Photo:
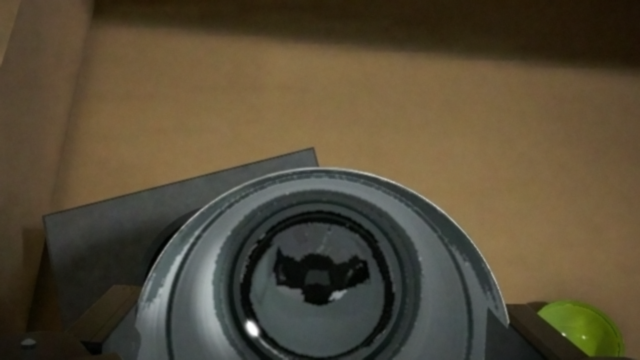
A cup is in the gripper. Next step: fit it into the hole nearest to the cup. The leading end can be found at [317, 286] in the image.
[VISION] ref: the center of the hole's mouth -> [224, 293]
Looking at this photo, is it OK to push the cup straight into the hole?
Not yet. Swing the cup's tail end 12 degrees toward the top of the picture, pivoting on its leading end. Move the cup 31.2 mm to the left and 0.5 mm toward the bottom of the picture. Then push it straight in.

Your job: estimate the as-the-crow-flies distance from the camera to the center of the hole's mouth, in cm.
25.7 cm

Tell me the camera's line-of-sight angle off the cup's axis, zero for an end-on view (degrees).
7 degrees

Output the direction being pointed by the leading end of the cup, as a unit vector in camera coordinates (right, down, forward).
[-0.01, 0.01, 1.00]

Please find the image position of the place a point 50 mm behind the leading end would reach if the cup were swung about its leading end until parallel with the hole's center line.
[314, 271]

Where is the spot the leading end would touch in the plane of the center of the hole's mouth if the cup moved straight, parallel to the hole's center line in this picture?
[318, 291]

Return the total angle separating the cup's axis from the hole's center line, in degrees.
12 degrees
